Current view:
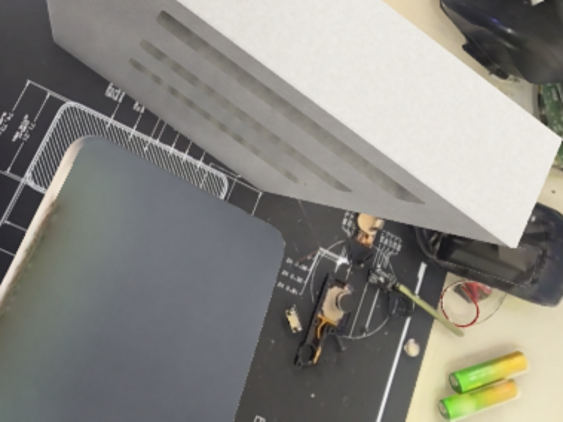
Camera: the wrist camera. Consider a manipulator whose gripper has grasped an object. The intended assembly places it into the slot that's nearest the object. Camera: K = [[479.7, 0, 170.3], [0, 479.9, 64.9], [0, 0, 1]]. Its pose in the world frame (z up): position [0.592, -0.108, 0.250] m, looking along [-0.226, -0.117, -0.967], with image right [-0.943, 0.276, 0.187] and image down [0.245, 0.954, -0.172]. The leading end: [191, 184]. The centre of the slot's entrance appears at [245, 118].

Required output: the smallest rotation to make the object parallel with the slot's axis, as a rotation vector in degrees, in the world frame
[-4, 5, -10]
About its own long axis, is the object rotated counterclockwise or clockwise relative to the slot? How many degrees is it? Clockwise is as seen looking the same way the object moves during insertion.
15.4° clockwise
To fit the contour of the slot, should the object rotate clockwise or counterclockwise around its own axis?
Counterclockwise
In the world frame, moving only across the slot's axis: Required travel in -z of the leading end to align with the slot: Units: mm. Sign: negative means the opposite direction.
-2.3
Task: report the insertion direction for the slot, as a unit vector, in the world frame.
[-0.78, -0.63, 0.00]
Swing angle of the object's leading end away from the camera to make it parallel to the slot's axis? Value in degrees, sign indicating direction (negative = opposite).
-4.4
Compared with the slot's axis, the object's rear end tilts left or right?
Right
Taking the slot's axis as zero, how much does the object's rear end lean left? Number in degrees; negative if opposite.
-11.2
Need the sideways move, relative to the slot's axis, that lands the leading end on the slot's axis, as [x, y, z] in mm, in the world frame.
[-1.4, 1.8, 2.3]
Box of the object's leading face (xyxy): [88, 130, 283, 231]
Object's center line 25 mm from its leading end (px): [159, 267]
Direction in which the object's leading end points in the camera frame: [0.38, -0.85, 0.35]
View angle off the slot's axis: 75.9°
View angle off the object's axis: 81.4°
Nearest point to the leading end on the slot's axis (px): [199, 189]
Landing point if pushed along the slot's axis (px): [236, 114]
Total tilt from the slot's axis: 12.1°
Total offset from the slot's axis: 3.2 mm
